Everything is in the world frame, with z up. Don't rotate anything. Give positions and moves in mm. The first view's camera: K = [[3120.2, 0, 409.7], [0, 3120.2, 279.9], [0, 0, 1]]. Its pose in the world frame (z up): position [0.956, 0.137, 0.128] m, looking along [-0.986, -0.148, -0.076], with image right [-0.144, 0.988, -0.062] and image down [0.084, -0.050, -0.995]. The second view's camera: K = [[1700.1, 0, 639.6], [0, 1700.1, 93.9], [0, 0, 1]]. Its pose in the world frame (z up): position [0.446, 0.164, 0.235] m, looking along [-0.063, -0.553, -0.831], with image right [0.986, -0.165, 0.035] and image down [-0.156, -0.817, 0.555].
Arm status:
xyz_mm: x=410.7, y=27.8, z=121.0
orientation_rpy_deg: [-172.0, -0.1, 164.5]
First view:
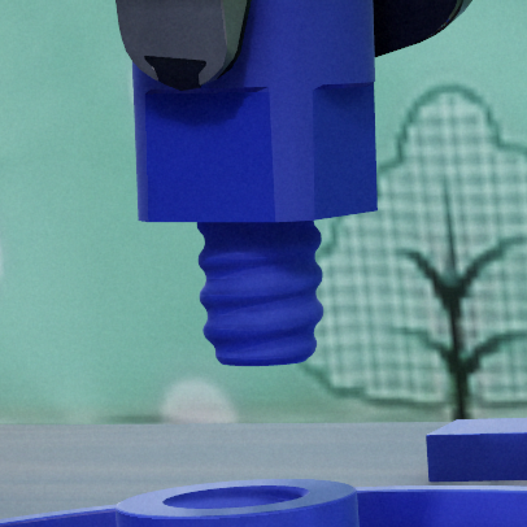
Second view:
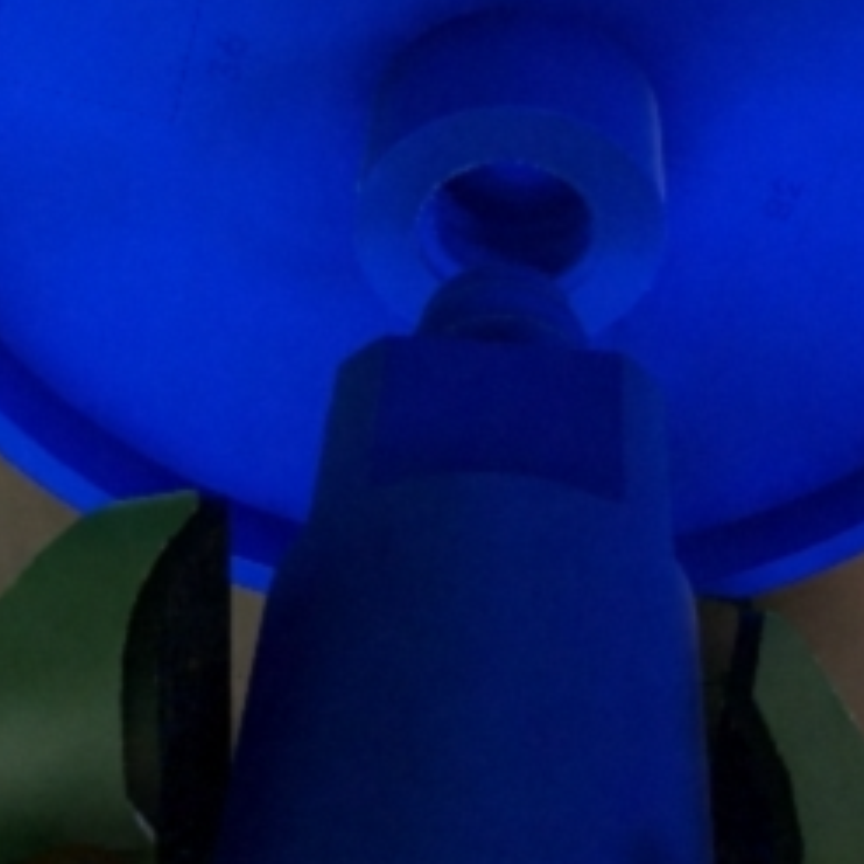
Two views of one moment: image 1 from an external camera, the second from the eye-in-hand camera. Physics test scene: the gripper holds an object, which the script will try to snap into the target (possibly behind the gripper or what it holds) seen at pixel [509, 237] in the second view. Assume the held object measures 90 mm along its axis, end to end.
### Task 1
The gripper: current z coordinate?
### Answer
121.0 mm
